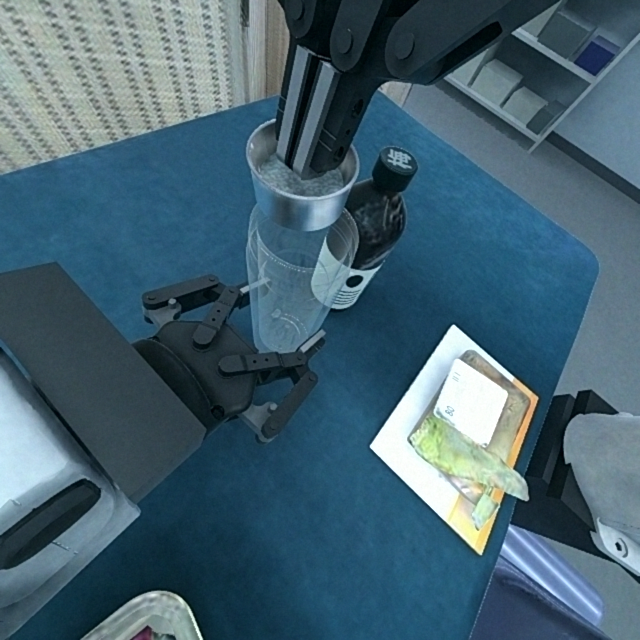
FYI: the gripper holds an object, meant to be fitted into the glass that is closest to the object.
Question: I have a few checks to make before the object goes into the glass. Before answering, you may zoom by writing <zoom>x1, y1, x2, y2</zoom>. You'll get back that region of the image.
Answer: <zoom>190, 140, 370, 320</zoom>
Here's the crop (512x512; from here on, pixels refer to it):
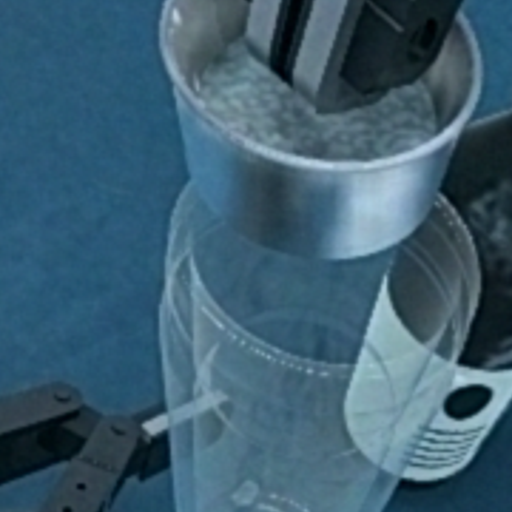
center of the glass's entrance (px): (332, 247)
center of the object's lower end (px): (315, 154)
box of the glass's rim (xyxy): [188, 147, 463, 362]
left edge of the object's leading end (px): (187, 127)
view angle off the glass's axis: 45°
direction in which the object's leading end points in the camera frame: [-0.15, 0.34, 0.93]
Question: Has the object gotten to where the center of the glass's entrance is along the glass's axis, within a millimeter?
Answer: no
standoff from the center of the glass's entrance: 11.3 mm
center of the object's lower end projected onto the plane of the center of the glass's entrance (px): (308, 202)
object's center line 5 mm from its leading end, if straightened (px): (319, 131)
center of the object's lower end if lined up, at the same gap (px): (342, 201)
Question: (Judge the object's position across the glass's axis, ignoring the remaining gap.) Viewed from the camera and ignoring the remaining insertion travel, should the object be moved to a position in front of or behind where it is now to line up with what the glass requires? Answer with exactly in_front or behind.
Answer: in_front
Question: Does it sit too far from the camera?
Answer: Yes.
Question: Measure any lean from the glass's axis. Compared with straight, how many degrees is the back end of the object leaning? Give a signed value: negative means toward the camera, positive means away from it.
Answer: -5°
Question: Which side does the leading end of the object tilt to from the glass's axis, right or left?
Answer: right
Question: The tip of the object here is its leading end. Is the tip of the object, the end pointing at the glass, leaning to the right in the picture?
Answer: Yes
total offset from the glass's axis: 11.8 mm
